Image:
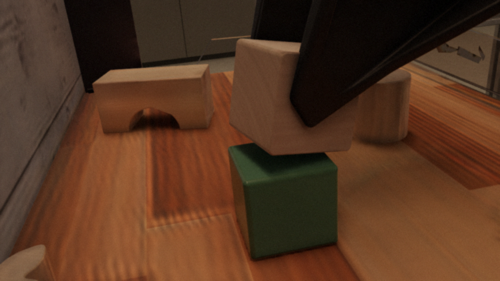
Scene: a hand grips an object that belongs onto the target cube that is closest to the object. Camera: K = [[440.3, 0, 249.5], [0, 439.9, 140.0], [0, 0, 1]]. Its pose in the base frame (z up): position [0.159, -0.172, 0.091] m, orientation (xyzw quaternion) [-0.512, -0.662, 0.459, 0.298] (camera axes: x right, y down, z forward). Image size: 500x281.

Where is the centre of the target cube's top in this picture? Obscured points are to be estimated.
(279, 155)

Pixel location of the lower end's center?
(286, 138)

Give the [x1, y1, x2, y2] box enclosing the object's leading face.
[228, 124, 350, 156]

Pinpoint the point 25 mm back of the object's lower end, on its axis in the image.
(297, 61)

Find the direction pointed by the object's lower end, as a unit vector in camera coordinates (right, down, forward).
[-0.11, 0.95, 0.30]

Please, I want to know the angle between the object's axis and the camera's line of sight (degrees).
73 degrees

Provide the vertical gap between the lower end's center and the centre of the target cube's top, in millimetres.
3.9 mm

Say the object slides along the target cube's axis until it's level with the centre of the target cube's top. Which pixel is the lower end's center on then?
(287, 149)

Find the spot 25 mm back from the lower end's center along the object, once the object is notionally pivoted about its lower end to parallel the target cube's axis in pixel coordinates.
(283, 63)

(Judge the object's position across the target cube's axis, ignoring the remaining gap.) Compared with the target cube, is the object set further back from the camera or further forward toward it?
Further back

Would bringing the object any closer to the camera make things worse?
No

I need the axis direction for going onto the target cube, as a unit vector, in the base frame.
[0.00, 0.00, -1.00]

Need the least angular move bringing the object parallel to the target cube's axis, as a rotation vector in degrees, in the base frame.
[8, 9, 0]

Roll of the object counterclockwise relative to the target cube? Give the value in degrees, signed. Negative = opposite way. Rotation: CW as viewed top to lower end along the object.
13

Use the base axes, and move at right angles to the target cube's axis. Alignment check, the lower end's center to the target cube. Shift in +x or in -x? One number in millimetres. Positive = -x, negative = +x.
-4.9

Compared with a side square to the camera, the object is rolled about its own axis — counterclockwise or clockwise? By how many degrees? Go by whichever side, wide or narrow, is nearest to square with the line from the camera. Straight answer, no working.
counterclockwise, 33 degrees

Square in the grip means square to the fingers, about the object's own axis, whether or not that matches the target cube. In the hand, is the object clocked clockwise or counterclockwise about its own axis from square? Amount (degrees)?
counterclockwise, 2 degrees

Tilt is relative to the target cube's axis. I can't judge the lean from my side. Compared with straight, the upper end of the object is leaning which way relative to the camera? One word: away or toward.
away

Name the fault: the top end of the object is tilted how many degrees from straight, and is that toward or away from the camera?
7 degrees away from the camera

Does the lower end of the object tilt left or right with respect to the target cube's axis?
left

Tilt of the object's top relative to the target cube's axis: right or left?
right

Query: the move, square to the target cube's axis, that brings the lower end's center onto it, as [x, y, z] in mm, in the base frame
[4.9, -1.6, 0.0]

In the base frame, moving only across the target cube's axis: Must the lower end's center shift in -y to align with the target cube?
yes

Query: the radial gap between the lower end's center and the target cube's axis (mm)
5.1 mm
